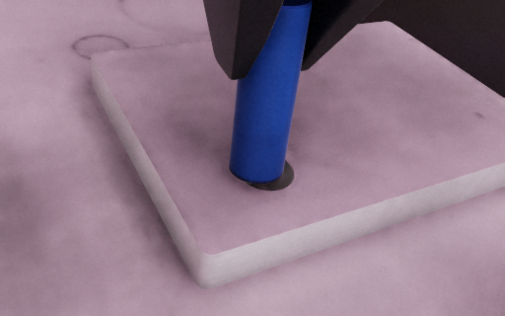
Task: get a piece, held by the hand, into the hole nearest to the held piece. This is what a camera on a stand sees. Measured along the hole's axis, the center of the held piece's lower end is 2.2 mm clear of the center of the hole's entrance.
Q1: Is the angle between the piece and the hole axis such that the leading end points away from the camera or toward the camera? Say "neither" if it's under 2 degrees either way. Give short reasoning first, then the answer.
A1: Leading end at (255, 168)
30 mm back along its center line: (268, 74)
If it were straight, that would be at (273, 79)
The difference has a component of 5.2 px away from the camera
At about 1.92 px/mm, that's 5.2 / 1.92 = 2.7 mm
Its top leans asin(2.7 / 30) = 5° that way, so its leading end points toward the camera
Answer: toward
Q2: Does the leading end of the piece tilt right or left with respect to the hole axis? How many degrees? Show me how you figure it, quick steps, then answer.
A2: Leading end at (255, 168)
30 mm back along its center line: (268, 74)
If it were straight, that would be at (273, 79)
The difference has a component of 5.8 px left
At about 3.89 px/mm, that's 5.8 / 3.89 = 1.5 mm
Its top leans asin(1.5 / 30) = 3° that way, so its leading end points right
Answer: right, 3 degrees
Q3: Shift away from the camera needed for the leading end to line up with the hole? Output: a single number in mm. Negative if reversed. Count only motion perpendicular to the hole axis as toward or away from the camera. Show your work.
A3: Leading end at (255, 168), hole at (265, 170)
Gap along the axis ≈ 2.2 mm
Pushed straight in, it lands at (254, 174)
Its miss has a component of 6.1 px toward the camera
Scale that way ≈ 2.16 px/mm
Offset = 6.1 / 2.16 = 2.8 mm
Answer: 2.8
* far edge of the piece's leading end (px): (259, 154)
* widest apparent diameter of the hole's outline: 57 px
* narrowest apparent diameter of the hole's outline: 37 px
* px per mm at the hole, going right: 3.4
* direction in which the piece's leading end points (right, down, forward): [-0.11, 0.83, 0.55]
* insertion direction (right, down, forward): [-0.14, 0.77, 0.62]
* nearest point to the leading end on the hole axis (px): (266, 164)
